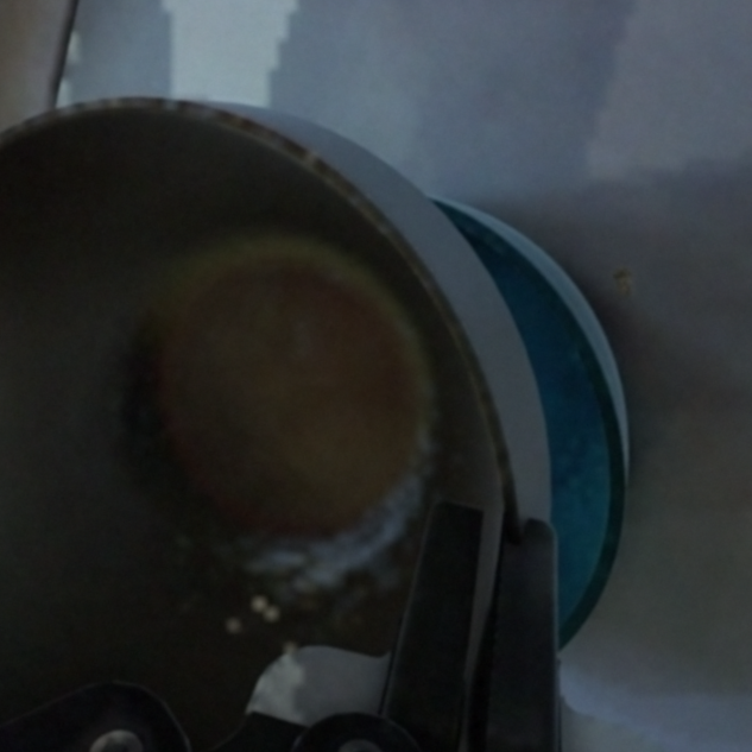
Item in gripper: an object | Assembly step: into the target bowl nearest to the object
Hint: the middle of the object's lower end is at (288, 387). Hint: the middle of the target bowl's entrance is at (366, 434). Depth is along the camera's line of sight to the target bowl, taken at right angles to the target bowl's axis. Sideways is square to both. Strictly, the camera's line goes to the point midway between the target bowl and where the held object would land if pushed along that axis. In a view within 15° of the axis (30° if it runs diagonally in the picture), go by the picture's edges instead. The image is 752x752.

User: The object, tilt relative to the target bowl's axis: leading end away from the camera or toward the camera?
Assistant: Away
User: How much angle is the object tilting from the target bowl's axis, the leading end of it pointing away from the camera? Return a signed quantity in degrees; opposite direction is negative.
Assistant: 8
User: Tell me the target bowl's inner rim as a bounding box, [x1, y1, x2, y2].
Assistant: [184, 199, 608, 683]
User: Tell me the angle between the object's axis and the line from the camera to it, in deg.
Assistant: 28°
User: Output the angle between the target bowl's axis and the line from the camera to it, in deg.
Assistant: 33°
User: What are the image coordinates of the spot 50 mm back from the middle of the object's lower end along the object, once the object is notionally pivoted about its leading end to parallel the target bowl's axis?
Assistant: (120, 471)
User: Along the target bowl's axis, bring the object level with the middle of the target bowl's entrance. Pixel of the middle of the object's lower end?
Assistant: (344, 359)
